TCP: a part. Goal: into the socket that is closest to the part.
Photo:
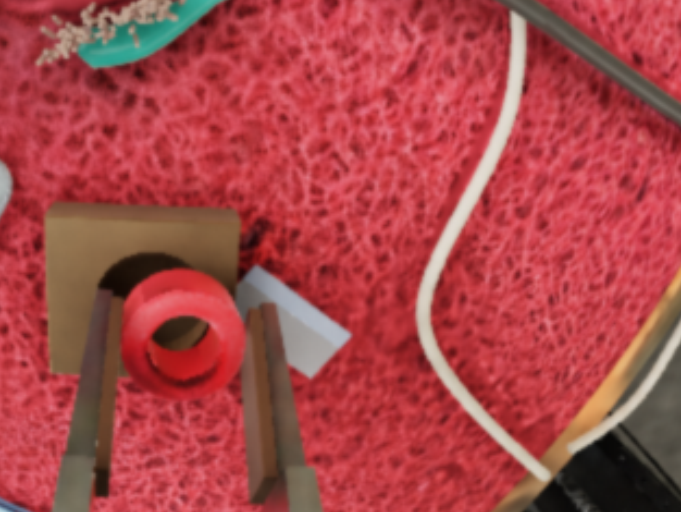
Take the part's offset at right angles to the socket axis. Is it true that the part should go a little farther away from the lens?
No
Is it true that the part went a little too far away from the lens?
Yes
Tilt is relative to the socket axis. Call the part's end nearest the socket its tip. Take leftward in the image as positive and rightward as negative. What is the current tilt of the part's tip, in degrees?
4.9°
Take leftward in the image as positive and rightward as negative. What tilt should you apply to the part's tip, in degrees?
-4.9°
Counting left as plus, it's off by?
-7.1 mm
